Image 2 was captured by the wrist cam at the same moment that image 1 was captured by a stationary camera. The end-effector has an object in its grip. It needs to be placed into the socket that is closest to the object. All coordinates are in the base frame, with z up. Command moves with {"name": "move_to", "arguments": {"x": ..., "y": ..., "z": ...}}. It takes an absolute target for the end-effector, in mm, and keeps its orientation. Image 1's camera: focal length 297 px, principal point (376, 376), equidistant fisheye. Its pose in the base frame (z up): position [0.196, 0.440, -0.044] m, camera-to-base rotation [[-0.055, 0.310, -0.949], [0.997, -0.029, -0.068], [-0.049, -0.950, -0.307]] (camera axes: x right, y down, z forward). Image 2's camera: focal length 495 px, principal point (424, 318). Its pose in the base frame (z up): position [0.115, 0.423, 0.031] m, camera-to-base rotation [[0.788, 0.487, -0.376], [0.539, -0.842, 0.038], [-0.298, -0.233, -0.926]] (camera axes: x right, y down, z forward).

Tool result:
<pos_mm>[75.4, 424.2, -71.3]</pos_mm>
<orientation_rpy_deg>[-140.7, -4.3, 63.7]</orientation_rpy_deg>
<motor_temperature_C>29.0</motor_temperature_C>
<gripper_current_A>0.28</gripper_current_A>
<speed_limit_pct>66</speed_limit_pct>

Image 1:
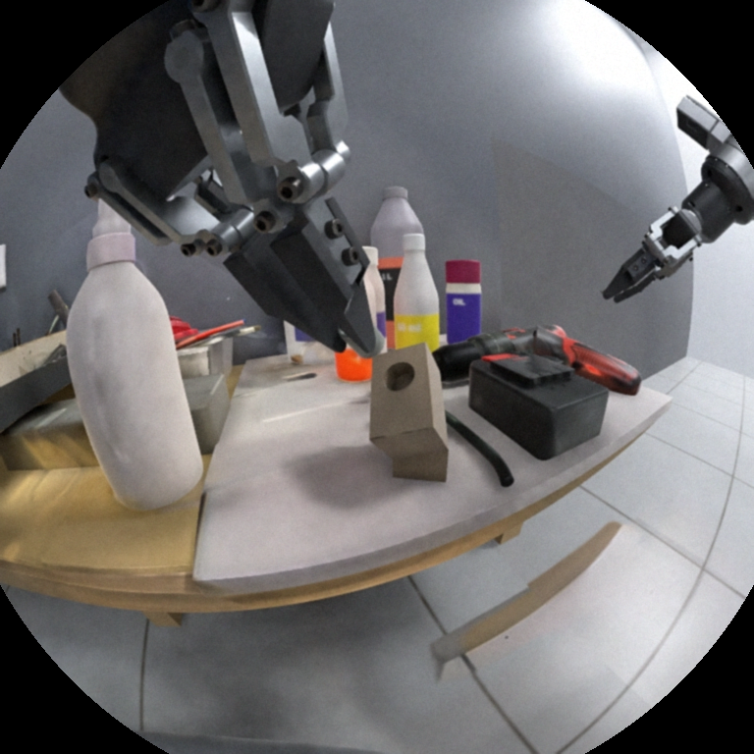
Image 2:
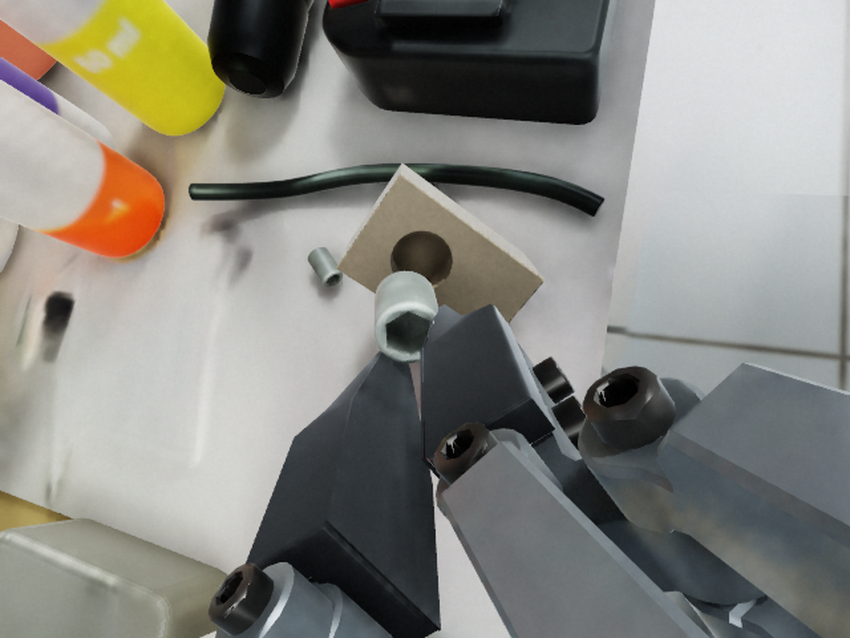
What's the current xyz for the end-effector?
[75.4, 424.2, -71.3]

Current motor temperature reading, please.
29.0 C

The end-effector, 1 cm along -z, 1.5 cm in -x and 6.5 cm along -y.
{"name": "move_to", "arguments": {"x": 60.4, "y": 359.2, "z": -81.3}}

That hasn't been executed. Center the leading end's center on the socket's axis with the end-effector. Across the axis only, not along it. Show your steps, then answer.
Now at [75.4, 424.2, -71.3]
Move by [2.7, 3.7, -0.2]
x: 75.4 + 2.7 = 78.1
y: 424.2 + 3.7 = 427.9
z: -71.3 - 0.2 = -71.5
Answer: {"name": "move_to", "arguments": {"x": 78.1, "y": 427.9, "z": -71.5}}
